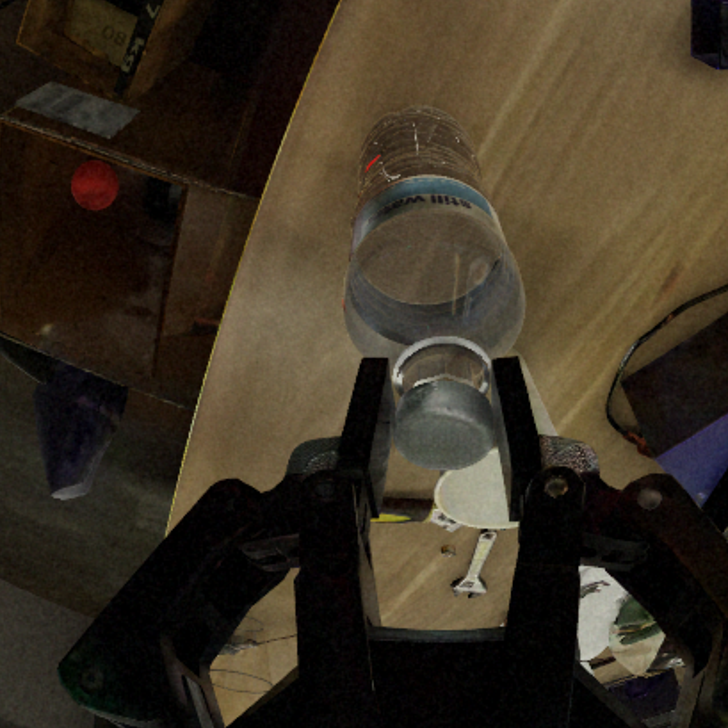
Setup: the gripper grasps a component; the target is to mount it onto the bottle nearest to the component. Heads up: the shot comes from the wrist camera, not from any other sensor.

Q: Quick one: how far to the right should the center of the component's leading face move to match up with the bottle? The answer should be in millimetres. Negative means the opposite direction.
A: 0

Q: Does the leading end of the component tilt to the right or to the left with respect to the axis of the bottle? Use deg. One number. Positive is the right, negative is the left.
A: 3.8

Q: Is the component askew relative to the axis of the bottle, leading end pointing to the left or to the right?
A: Right

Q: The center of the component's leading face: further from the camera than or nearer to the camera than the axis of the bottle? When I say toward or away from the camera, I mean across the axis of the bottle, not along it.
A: Nearer
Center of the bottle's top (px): (443, 400)
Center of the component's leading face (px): (444, 413)

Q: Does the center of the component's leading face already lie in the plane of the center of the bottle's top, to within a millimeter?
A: No
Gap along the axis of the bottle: 8 mm
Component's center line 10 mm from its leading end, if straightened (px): (446, 441)
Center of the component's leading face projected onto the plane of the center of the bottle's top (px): (441, 392)
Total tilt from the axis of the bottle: 4.8°
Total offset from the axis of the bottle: 3 mm
